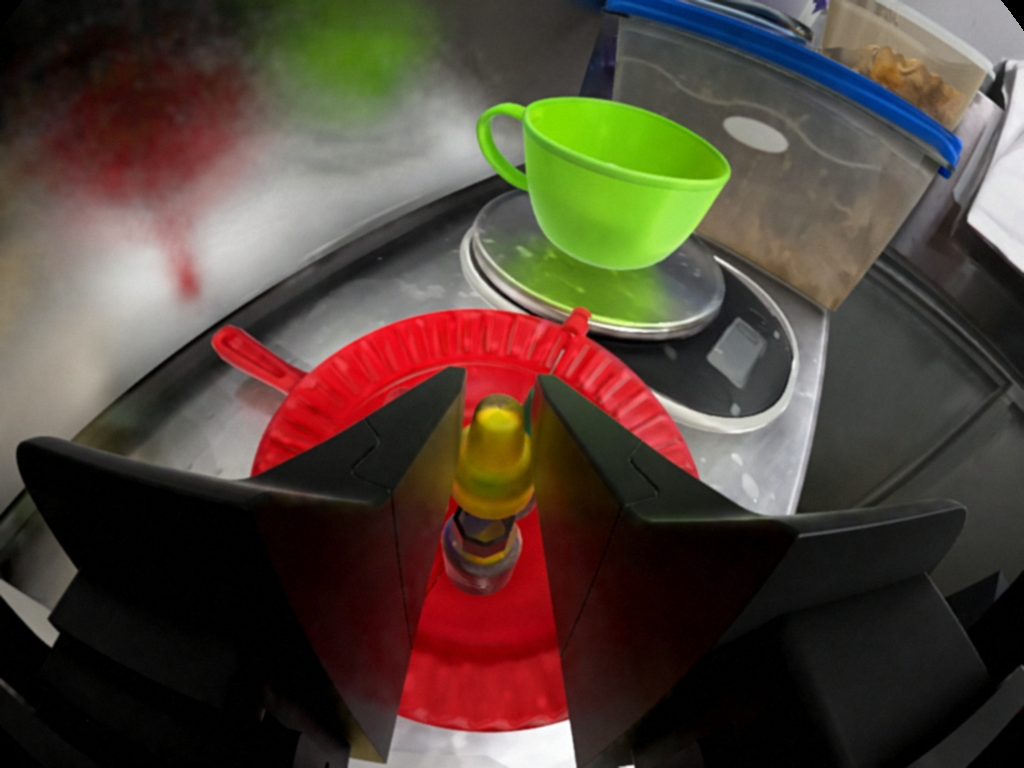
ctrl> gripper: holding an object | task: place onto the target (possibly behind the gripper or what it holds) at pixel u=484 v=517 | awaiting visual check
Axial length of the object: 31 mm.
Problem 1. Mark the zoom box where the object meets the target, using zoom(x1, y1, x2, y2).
zoom(350, 350, 590, 590)
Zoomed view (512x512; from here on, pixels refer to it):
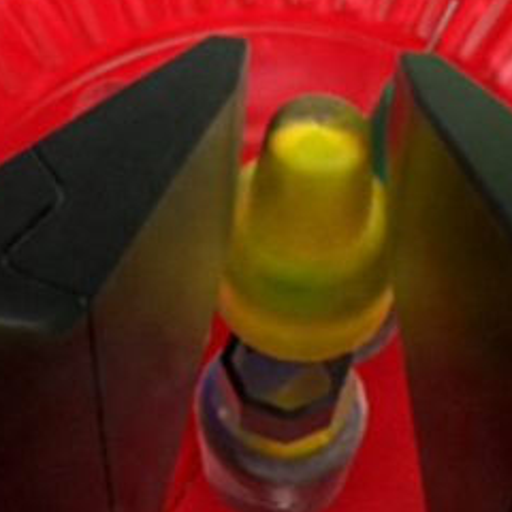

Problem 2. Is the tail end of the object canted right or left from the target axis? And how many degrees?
0°

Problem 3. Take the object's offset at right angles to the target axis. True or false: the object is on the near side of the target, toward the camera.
False

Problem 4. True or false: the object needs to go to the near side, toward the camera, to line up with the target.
True
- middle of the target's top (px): (287, 357)
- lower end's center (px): (300, 282)
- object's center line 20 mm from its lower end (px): (312, 193)
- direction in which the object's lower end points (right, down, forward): [-0.10, 0.63, 0.77]
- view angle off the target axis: 21°
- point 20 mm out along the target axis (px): (296, 290)
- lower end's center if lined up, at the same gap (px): (291, 324)
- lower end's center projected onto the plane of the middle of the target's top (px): (295, 319)
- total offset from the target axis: 5 mm
